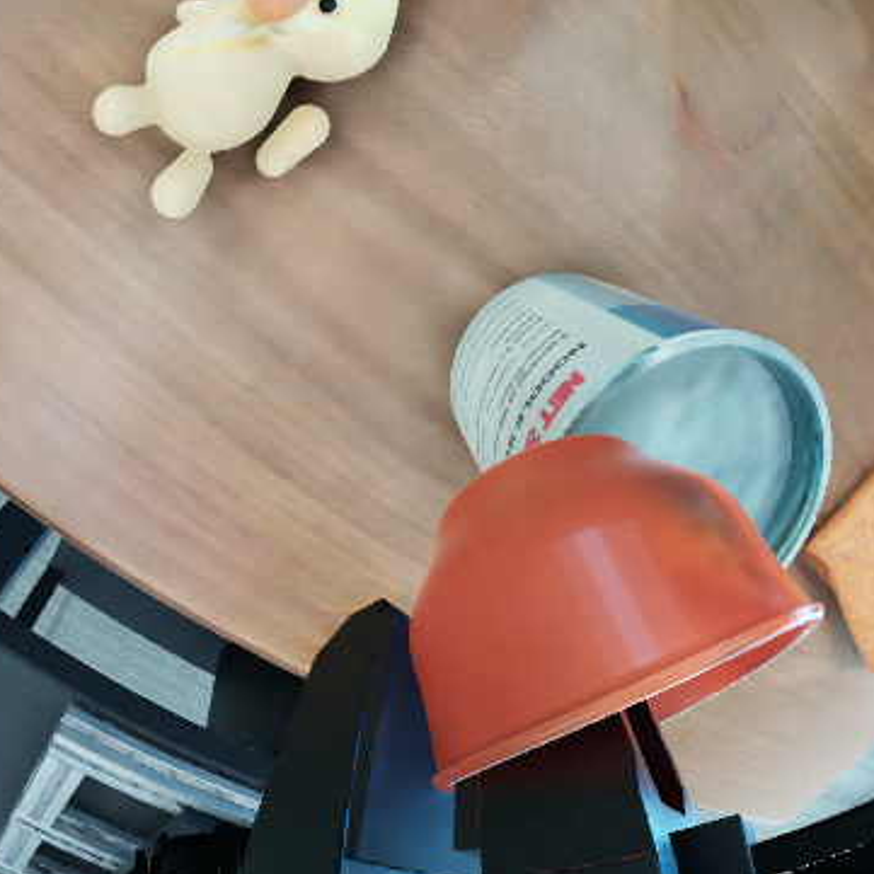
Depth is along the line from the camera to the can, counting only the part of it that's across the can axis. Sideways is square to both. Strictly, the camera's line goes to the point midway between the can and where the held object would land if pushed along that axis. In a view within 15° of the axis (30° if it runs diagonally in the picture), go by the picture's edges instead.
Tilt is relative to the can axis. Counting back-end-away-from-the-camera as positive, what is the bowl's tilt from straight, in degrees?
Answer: 28 degrees

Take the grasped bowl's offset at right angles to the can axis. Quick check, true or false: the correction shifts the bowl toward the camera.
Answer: False

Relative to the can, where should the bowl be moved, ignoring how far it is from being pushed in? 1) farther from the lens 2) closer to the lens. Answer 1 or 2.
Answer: 1

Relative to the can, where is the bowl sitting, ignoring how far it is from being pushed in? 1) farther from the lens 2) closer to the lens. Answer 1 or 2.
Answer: 2

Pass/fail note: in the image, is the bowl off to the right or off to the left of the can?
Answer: Off to the left
